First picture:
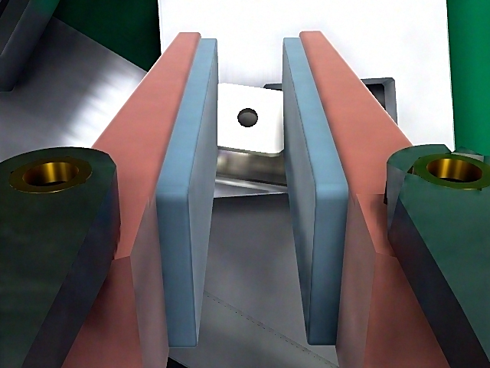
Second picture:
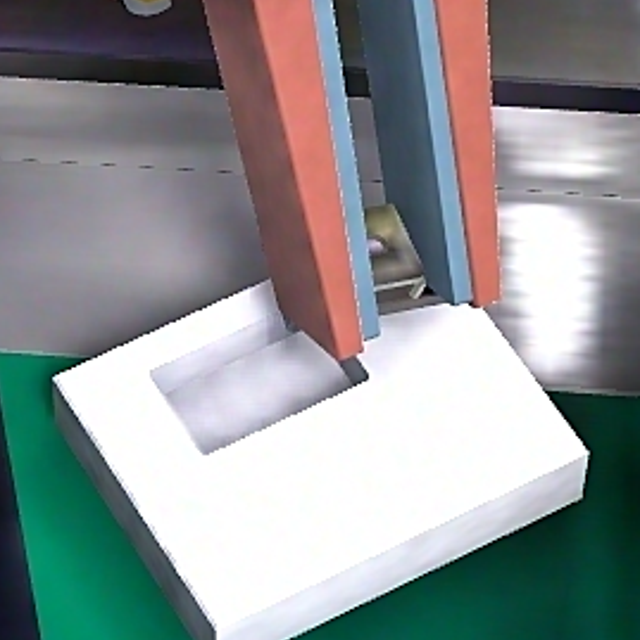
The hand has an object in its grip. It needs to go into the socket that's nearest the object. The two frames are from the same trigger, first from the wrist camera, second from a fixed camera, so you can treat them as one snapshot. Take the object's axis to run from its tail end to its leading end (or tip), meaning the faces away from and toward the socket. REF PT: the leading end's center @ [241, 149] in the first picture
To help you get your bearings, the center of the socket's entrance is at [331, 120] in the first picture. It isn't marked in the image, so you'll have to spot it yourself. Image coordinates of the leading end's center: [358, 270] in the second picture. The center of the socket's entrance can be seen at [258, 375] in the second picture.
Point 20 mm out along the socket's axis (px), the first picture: [353, 109]
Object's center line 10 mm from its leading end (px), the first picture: [241, 131]
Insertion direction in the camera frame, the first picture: [-0.05, 0.00, 1.00]
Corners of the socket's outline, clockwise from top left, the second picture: [146, 371], [313, 295], [371, 378], [202, 457]
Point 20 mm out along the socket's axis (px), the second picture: [260, 297]
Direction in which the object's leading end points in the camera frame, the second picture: [-0.13, 0.35, 0.93]
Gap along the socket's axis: 6.7 mm
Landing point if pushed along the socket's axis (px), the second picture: [357, 296]
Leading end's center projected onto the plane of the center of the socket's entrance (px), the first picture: [240, 151]
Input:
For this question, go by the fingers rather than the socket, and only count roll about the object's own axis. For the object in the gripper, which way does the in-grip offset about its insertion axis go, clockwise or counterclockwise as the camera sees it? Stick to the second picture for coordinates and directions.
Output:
clockwise
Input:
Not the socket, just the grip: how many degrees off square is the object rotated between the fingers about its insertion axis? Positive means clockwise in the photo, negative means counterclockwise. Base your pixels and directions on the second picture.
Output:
9°
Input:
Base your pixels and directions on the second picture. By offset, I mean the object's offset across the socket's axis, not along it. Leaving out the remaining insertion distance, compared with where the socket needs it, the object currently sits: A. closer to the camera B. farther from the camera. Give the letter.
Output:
B
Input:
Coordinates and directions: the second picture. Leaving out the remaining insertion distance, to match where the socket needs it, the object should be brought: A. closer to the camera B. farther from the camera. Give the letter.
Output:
A
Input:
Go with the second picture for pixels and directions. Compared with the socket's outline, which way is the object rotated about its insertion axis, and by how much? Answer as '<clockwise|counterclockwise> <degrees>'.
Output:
clockwise 13
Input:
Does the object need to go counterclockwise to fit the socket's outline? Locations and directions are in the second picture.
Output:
Yes
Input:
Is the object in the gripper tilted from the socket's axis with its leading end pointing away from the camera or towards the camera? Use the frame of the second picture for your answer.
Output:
Away
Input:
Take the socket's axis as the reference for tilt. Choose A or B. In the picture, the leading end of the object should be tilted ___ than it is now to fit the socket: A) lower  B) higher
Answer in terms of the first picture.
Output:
B
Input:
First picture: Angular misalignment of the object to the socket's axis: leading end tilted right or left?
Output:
Right
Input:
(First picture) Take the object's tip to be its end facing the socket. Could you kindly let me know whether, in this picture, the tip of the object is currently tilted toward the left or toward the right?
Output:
The tip is tilted toward the right.
